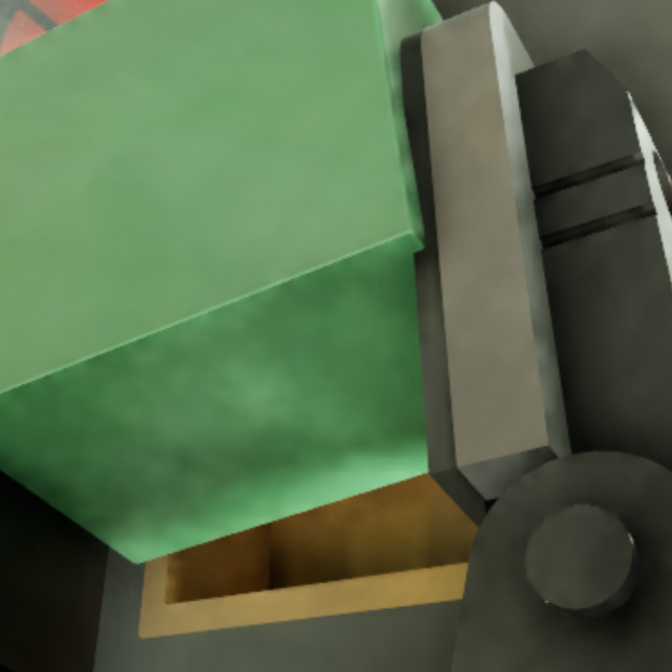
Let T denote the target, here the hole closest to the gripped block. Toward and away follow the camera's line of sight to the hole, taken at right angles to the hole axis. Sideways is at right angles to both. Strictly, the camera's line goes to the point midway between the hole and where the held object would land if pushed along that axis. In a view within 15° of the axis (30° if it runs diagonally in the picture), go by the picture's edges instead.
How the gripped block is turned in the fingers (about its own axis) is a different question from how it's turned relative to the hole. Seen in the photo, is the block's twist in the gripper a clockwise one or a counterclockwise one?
It's a counterclockwise twist.
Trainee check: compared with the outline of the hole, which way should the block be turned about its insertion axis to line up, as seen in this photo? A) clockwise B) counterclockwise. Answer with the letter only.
A
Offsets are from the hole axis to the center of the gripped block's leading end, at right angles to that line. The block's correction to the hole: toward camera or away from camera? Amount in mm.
Toward camera, 2.2 mm.
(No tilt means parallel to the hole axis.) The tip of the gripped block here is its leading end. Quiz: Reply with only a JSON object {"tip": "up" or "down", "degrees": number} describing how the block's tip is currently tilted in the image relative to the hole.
{"tip": "down", "degrees": 8}
